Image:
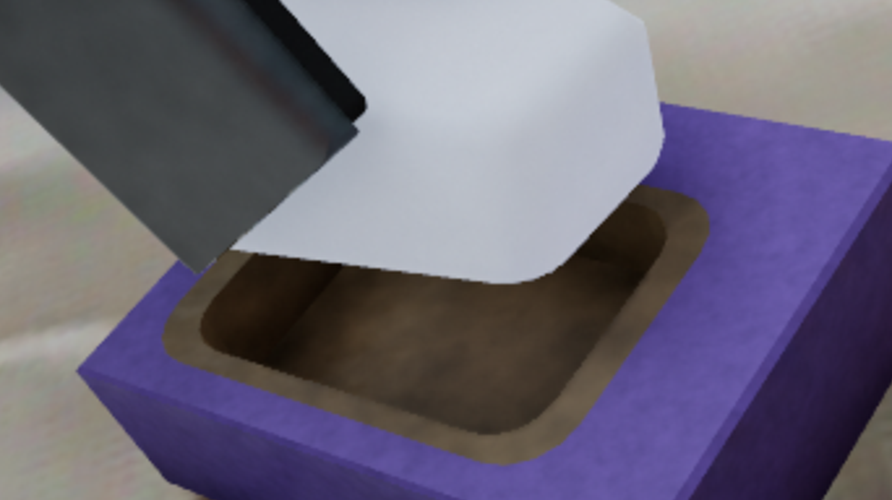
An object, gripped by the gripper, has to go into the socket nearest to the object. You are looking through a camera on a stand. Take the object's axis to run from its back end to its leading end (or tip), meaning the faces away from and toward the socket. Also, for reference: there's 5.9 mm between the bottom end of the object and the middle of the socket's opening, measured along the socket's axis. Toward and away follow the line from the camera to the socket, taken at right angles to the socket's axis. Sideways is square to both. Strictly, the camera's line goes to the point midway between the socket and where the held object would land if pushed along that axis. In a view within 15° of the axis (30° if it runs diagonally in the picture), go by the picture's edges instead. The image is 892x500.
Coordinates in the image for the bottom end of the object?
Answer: [422, 202]

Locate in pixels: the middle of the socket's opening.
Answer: [426, 278]

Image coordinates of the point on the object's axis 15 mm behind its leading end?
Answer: [382, 45]

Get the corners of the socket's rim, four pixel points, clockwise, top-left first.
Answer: [351, 143], [688, 214], [520, 448], [177, 338]

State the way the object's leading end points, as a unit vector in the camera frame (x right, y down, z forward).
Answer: [0.14, 0.85, 0.51]

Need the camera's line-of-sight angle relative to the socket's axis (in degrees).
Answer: 51 deg

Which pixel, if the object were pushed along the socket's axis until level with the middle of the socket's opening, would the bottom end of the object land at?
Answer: [447, 248]

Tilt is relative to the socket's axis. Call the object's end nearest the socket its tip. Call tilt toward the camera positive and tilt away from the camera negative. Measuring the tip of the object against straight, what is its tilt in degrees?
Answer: +10°

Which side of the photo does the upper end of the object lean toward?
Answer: The right.

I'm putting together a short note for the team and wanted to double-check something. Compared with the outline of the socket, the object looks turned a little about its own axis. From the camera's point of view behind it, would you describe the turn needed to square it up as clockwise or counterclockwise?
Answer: Clockwise

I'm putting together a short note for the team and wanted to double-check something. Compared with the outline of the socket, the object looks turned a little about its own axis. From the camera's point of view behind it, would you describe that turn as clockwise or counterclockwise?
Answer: Counterclockwise

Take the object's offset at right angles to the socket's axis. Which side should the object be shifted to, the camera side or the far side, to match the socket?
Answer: The camera side, 2.3 mm.

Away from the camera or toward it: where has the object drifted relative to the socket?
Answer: Away from it
